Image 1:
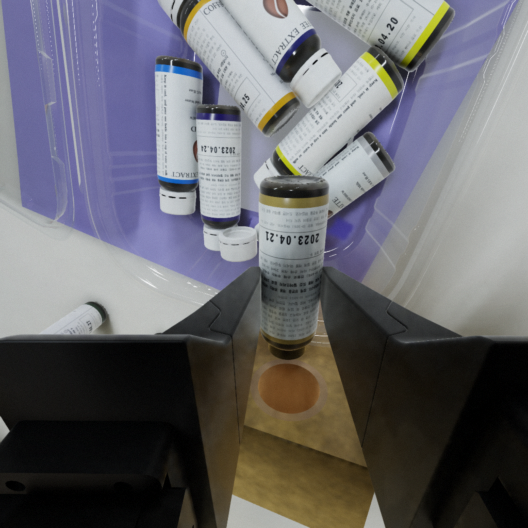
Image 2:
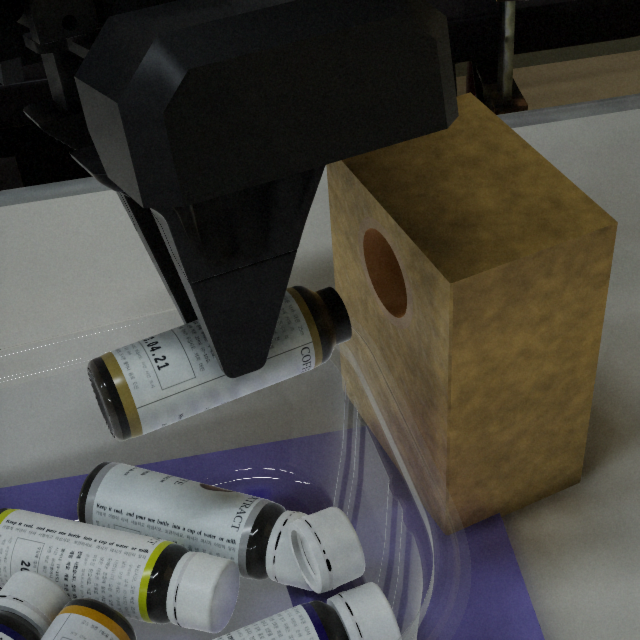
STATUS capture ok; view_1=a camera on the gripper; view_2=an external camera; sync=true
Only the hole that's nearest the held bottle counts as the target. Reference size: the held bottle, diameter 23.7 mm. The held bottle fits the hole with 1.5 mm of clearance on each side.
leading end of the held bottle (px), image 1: (286,346)
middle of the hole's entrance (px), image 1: (288,386)
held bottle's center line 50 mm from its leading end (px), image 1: (291,236)
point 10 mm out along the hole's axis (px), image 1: (289,368)
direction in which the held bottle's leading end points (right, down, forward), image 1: [0.00, 0.91, 0.42]
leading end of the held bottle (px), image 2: (338,313)
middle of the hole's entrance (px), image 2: (384,273)
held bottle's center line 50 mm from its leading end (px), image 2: (171,376)
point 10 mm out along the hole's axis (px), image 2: (352,284)
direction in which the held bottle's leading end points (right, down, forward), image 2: [0.90, -0.34, 0.28]
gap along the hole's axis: 16.2 mm
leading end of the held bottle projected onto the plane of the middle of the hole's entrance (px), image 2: (390,294)
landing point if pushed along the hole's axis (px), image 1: (285,374)
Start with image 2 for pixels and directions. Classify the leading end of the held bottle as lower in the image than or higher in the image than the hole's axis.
lower
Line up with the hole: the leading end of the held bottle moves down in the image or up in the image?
up
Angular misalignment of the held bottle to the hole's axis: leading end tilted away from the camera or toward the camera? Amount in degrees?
0°
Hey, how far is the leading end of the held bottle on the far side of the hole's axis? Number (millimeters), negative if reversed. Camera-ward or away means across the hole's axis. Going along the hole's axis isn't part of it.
1.7
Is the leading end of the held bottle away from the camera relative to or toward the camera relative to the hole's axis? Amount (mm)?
away, 1.7 mm
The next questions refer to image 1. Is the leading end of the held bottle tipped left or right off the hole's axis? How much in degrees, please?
right, 1°
